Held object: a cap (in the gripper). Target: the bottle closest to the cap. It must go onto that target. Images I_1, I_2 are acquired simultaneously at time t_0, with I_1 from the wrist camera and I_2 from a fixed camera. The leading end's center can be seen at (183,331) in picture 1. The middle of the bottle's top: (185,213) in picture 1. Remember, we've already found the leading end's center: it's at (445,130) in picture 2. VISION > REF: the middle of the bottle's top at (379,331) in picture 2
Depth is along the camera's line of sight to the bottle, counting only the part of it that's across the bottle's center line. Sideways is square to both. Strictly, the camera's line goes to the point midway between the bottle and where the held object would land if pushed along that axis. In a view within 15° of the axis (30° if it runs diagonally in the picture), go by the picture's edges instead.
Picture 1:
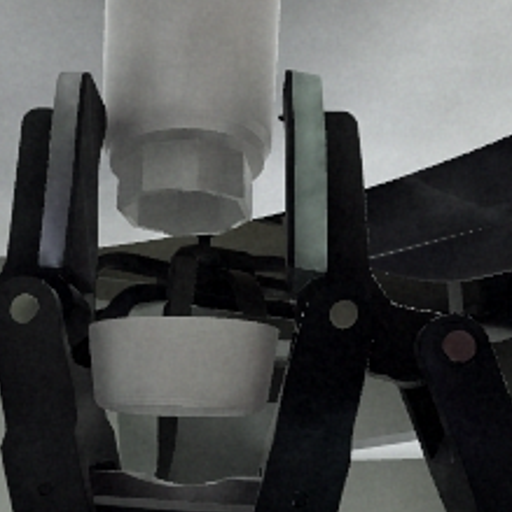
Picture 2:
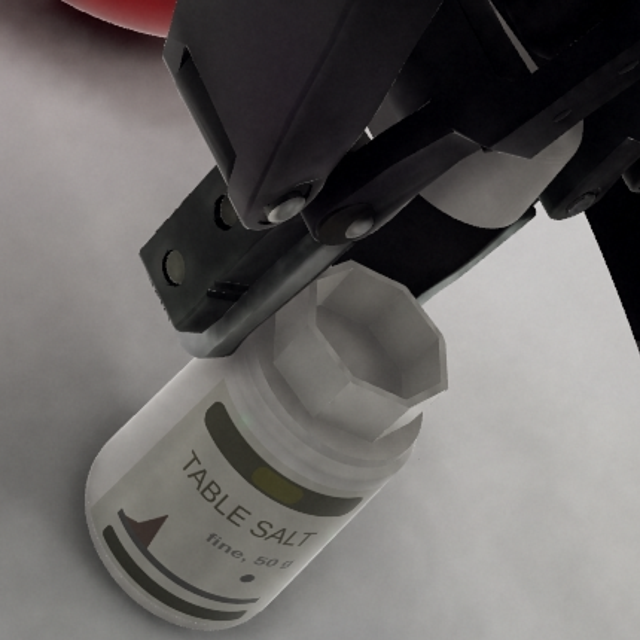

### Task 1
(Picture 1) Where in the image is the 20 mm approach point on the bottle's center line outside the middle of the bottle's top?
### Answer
(182,308)
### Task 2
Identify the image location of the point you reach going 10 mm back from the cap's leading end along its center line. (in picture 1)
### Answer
(181,389)
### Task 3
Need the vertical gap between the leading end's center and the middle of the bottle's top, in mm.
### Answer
28.3
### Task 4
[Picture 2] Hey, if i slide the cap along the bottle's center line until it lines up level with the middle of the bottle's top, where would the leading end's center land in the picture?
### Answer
(338,250)
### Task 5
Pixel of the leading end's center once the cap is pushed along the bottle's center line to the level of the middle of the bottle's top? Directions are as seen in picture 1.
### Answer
(187,182)
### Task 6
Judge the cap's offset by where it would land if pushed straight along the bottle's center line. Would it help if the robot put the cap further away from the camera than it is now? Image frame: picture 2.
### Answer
No
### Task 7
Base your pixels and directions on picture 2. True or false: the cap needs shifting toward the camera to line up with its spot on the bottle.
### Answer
True
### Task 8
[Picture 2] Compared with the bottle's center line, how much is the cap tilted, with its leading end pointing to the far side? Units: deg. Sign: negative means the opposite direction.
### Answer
+2
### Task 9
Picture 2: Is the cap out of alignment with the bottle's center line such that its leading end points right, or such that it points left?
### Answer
Left
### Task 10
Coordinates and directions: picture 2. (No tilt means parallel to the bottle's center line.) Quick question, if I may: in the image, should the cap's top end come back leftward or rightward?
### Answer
It should come back 4° leftward.
